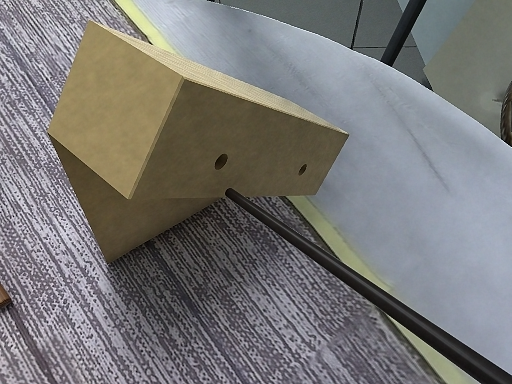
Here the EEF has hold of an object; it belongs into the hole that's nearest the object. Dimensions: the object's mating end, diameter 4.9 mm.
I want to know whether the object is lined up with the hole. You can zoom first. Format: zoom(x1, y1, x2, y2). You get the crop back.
zoom(180, 150, 290, 260)
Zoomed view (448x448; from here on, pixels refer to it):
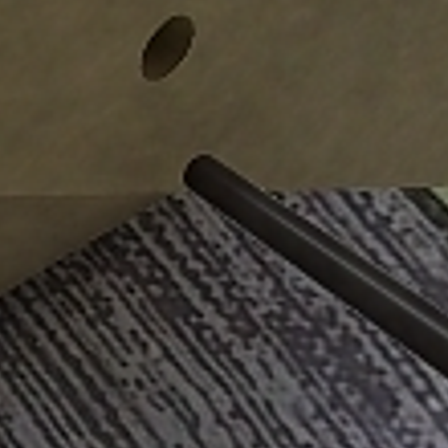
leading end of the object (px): (193, 167)
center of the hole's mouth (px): (167, 47)
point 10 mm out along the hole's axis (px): (251, 105)
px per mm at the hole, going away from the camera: 5.8
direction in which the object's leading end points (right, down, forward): [-0.75, -0.51, 0.41]

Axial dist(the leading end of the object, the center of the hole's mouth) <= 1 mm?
no

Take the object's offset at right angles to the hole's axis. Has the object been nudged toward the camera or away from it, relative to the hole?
Away from it

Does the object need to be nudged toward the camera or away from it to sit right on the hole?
Toward it

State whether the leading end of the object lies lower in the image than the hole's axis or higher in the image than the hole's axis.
lower

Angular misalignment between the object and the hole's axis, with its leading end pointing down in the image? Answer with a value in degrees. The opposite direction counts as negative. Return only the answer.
+1
